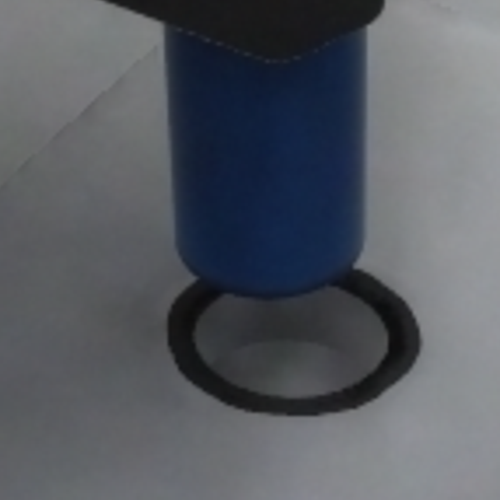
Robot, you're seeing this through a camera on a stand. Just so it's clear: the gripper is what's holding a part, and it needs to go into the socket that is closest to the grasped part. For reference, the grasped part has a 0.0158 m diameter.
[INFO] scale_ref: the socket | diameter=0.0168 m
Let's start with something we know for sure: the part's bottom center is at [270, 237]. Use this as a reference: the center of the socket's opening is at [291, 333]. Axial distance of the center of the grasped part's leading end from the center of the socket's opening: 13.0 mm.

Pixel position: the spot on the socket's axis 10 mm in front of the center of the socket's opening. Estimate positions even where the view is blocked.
[297, 244]
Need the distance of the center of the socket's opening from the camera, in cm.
24.2 cm
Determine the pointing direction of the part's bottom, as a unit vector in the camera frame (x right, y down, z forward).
[-0.09, 0.76, 0.65]
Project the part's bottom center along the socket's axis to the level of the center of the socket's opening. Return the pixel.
[264, 355]
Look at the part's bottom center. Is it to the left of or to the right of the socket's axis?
Left
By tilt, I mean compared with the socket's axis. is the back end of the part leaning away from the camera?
no
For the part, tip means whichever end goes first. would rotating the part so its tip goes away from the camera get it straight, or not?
no
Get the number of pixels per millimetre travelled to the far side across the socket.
7.4
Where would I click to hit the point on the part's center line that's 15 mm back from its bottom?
[267, 101]
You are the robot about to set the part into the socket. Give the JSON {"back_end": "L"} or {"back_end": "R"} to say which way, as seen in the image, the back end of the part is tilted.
{"back_end": "L"}
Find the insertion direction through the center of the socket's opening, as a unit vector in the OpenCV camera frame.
[-0.14, 0.81, 0.57]
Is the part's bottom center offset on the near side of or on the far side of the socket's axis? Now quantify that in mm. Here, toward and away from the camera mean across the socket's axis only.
Near side, 3.0 mm
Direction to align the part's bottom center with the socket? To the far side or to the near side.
Far side
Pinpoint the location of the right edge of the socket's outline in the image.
[389, 337]
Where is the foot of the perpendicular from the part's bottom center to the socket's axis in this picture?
[299, 216]
